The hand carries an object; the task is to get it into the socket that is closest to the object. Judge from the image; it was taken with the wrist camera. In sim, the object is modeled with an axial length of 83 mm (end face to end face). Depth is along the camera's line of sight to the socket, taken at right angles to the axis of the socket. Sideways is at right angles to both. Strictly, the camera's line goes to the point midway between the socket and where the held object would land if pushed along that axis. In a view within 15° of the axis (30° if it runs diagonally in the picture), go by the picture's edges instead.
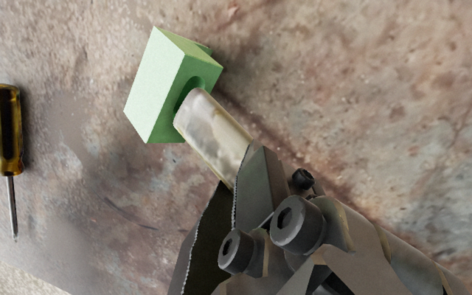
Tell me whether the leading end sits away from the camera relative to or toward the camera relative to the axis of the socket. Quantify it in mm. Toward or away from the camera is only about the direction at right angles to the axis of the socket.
Away, 0.1 mm
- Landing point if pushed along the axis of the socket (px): (184,104)
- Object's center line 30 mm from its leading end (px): (226,149)
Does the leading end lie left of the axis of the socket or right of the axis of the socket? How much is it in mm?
Left, 2.8 mm
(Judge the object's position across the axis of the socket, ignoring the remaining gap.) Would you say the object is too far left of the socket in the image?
Yes
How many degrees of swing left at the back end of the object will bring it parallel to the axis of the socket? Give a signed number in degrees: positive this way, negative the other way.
1
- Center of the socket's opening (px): (188,100)
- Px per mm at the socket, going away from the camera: 1.5
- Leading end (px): (187,107)
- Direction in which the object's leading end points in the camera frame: [-0.65, -0.67, 0.35]
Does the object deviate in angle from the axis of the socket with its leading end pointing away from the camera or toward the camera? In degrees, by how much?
Toward, 7°
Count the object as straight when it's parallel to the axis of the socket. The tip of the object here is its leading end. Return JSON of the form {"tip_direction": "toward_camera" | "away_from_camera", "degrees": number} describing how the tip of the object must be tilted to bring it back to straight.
{"tip_direction": "away_from_camera", "degrees": 7}
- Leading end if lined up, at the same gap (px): (191,103)
